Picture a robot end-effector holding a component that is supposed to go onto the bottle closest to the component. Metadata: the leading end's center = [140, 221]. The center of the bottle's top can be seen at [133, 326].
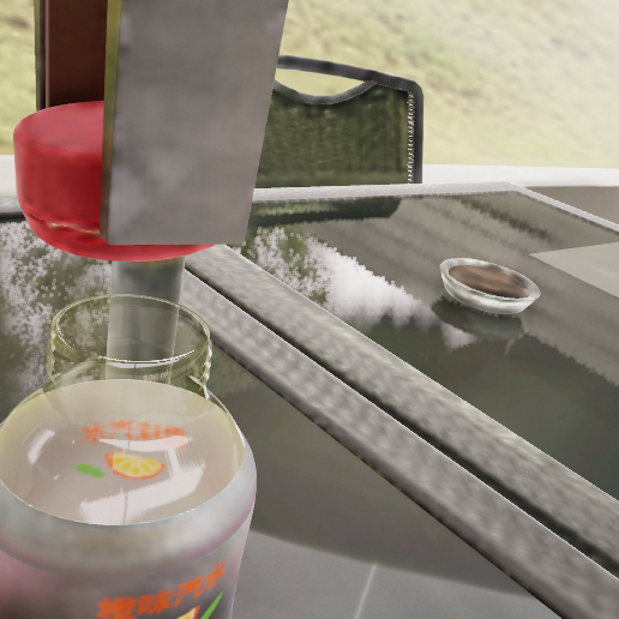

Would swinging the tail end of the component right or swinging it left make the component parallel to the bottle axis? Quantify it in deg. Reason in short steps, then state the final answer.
Leading end at [140, 221]
10 mm back along its center line: [134, 169]
If it were straight, that would be at [143, 168]
The difference has a component of 8.7 px left
At about 5.91 px/mm, that's 8.7 / 5.91 = 1.5 mm
Its tail end leans asin(1.5 / 10) = 9° that way, so its leading end points right
Answer: 9° right
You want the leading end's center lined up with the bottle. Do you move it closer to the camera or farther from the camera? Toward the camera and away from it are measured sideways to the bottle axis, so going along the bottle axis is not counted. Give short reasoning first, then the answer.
Leading end at [140, 221], bottle at [133, 326]
Gap along the axis ≈ 21.5 mm
Pushed straight on, it lands at [133, 322]
Its miss has a component of 3.7 px farther from the camera
Scale that way ≈ 2.29 px/mm
Offset = 3.7 / 2.29 = 1.6 mm
Answer: Closer
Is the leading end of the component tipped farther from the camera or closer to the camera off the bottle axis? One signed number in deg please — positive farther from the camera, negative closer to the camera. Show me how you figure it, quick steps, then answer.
Leading end at [140, 221]
10 mm back along its center line: [134, 169]
If it were straight, that would be at [143, 168]
The difference has a component of 1.0 px closer to the camera
At about 1.49 px/mm, that's 1.0 / 1.49 = 0.7 mm
Its tail end leans asin(0.7 / 10) = 4° that way, so its leading end points farther from the camera
Answer: 4
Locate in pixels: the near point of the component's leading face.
[137, 265]
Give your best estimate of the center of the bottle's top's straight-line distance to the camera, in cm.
14.4 cm
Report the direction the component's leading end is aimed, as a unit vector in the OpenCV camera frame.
[-0.10, 0.84, 0.54]
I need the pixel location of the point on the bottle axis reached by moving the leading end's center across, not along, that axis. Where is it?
[141, 224]
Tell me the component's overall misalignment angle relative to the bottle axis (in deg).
9
